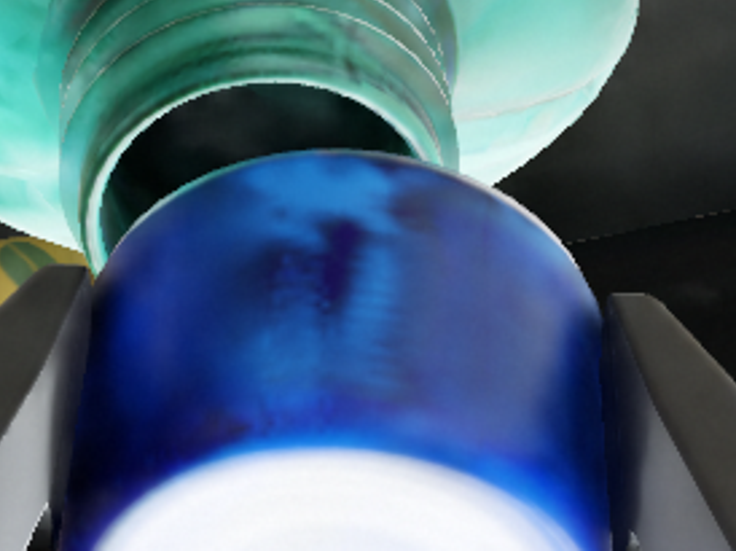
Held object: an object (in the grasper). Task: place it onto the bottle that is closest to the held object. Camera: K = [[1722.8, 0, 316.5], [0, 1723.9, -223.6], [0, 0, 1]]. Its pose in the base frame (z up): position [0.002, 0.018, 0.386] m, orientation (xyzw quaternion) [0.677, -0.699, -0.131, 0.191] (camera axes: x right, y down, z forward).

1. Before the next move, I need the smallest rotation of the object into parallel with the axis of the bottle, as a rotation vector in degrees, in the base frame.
[8, 3, 0]
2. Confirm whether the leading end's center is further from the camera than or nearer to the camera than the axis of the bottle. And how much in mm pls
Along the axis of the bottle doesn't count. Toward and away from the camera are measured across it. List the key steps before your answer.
Leading end at (343, 340), bottle at (265, 222)
Gap along the axis ≈ 12.0 mm
Pushed straight on, it lands at (326, 220)
Its miss has a component of 5.9 px further from the camera
Scale that way ≈ 10.62 px/mm
Offset = 5.9 / 10.62 = 0.6 mm
Answer: further, 0.6 mm
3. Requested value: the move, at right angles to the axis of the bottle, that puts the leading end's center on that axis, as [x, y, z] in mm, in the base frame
[0.2, 4.5, 0.0]
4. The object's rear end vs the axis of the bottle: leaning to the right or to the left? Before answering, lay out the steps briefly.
Leading end at (343, 340)
10 mm back along its center line: (338, 465)
If it were straight, that would be at (359, 458)
The difference has a component of 22.0 px to the left
At about 16.09 px/mm, that's 22.0 / 16.09 = 1.4 mm
Its rear end leans asin(1.4 / 10) = 8° that way, so its leading end points to the right
Answer: left
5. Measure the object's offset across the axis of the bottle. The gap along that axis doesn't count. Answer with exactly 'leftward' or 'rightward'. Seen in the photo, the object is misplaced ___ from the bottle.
rightward
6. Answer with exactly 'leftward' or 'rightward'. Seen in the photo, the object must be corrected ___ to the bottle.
leftward
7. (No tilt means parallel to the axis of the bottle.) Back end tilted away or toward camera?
away
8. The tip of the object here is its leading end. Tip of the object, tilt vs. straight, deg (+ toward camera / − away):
3°
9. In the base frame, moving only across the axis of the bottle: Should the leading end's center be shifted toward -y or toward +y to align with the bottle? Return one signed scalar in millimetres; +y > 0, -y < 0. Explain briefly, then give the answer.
Move to the right ≈ -4.5 mm, along [0.07, -1.00, 0.00]
Move further from the camera ≈ -0.6 mm, along [-1.00, -0.07, 0.00]
y: -4.5 × -1.0 + -0.6 × -0.07 = 4.5 mm
Answer: 4.5
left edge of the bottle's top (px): (78, 246)
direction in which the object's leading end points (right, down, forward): [0.04, -0.50, 0.87]
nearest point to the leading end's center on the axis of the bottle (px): (276, 342)
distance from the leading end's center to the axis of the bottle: 4.5 mm
